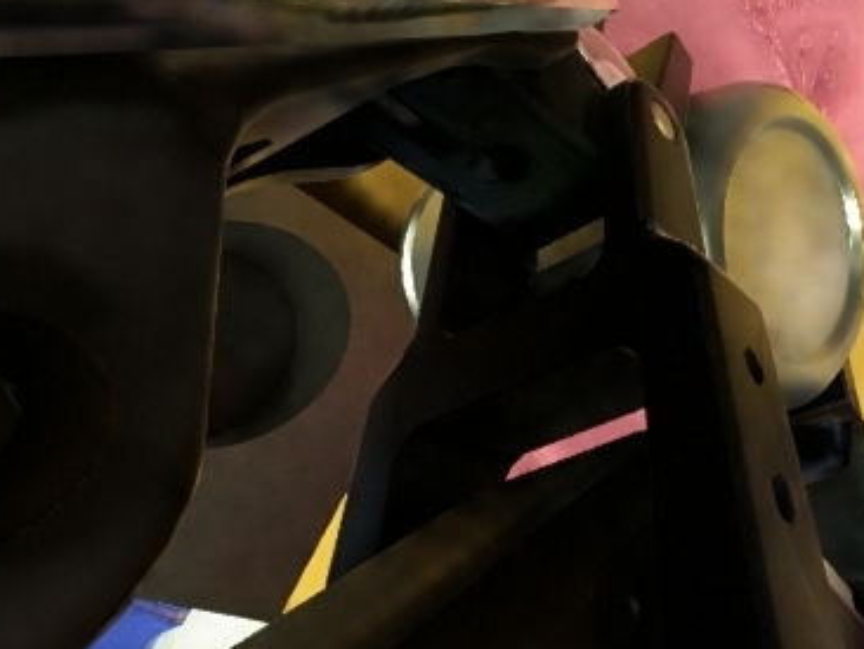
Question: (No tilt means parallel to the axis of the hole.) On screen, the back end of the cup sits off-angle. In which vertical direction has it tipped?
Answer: Down
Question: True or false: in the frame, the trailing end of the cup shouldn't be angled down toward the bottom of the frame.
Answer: True
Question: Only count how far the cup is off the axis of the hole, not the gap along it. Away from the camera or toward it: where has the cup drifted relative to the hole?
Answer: Away from it
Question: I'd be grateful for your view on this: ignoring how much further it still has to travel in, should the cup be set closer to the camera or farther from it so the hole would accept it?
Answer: closer
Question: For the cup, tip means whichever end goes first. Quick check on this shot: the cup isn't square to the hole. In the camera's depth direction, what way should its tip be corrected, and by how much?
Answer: Toward the camera, 12°
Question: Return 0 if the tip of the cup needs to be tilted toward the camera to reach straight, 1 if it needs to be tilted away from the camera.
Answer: 0
